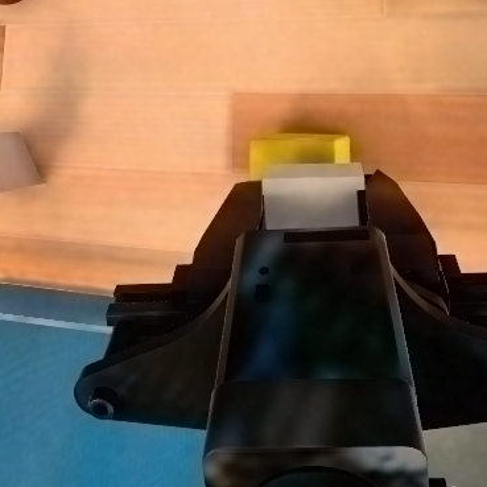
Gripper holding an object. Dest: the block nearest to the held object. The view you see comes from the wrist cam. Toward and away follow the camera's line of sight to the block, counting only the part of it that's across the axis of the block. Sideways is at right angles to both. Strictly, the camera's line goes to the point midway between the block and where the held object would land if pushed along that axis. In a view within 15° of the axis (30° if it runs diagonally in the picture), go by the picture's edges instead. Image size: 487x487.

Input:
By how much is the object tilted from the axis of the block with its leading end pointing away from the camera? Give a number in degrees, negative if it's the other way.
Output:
6

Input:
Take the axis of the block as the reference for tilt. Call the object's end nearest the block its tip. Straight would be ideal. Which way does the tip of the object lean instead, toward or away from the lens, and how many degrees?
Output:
Away from the lens, 6°

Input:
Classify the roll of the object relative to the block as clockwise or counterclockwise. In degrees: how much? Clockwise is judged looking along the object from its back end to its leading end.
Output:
Counterclockwise, 1°

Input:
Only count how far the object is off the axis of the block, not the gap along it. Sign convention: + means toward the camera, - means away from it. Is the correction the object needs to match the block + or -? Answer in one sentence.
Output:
The correction is -.

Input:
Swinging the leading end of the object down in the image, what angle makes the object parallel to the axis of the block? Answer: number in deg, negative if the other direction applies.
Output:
15
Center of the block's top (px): (290, 184)
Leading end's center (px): (314, 211)
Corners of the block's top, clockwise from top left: (248, 136), (335, 139), (336, 235), (247, 229)
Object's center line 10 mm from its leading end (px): (314, 223)
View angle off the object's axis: 19°
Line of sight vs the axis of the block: 16°
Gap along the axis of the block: 12.0 mm
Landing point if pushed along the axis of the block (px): (322, 205)
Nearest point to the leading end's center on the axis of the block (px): (280, 189)
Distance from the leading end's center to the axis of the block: 12.0 mm
